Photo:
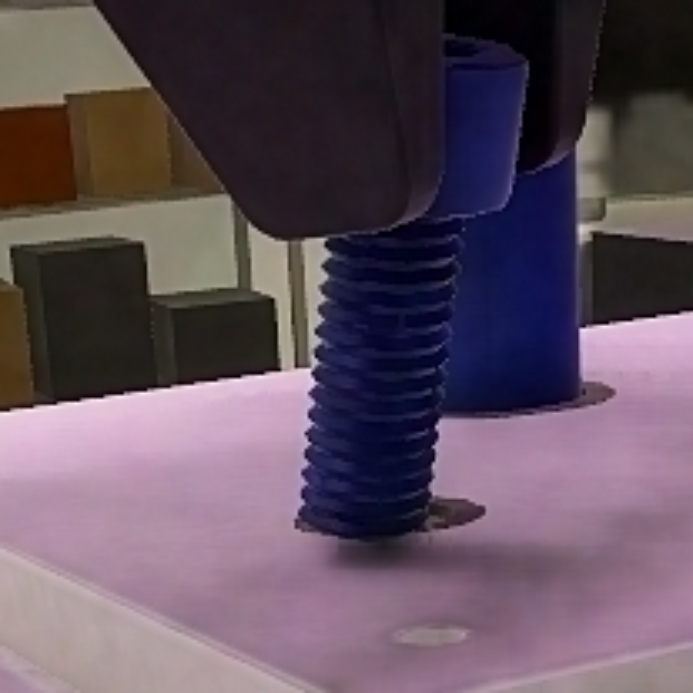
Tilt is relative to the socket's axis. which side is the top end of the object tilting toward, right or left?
right
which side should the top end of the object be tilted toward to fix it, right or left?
left
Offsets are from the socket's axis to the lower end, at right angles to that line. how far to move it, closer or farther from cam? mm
farther, 9.8 mm
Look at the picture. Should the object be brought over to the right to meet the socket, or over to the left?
right
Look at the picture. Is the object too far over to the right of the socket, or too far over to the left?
left
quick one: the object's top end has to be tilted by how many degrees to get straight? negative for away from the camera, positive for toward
-8.7°
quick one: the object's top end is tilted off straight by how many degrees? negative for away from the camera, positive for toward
+8.7°
